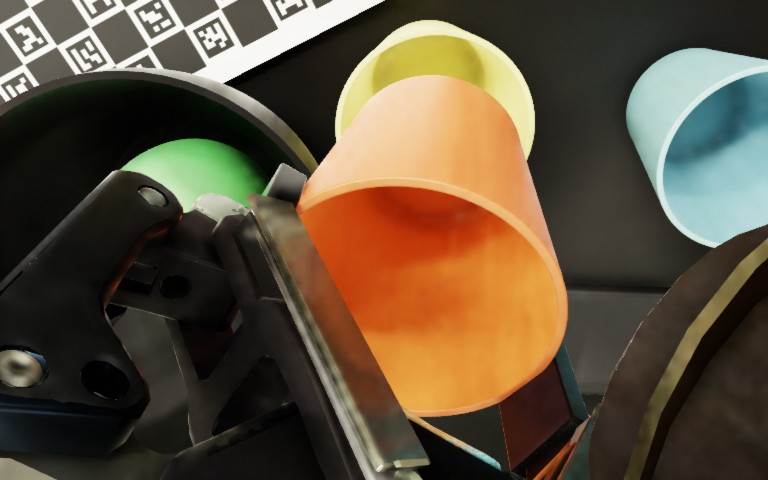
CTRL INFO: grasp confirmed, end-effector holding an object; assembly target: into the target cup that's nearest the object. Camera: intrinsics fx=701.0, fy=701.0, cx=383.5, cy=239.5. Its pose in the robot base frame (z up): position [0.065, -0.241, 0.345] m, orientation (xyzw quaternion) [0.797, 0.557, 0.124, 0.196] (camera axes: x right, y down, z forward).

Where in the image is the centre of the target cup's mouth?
[434, 130]
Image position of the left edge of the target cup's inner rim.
[342, 144]
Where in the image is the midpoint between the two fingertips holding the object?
[407, 262]
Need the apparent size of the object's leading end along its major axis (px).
170 px
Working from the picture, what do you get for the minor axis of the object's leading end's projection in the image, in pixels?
149 px
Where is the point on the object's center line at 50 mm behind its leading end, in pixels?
[418, 240]
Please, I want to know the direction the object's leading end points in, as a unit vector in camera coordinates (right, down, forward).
[0.14, -0.59, 0.80]
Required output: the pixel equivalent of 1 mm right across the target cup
2.6
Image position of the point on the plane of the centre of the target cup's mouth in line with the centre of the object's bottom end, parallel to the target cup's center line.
[429, 119]
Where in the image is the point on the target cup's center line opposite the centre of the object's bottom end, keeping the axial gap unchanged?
[439, 166]
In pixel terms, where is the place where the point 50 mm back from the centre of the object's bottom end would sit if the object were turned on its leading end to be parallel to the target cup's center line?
[441, 216]
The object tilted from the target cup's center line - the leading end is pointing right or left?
right
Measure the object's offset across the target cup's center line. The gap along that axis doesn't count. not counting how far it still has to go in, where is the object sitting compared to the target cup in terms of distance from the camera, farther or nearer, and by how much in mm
nearer, 5 mm
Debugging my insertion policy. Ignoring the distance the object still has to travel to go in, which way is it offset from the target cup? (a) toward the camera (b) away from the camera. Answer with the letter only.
a
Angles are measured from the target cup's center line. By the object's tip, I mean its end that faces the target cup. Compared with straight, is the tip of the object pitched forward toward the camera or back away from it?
The tip is pitched forward toward the camera.
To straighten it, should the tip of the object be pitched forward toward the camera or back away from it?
The tip should be pitched back away from the camera.
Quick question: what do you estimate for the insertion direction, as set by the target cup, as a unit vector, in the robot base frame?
[0.00, 0.00, -1.00]
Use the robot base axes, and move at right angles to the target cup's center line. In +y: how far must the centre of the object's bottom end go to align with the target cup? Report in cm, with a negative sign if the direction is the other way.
0.0
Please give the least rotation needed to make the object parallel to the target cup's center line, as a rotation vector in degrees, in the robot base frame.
[-10, -6, 0]
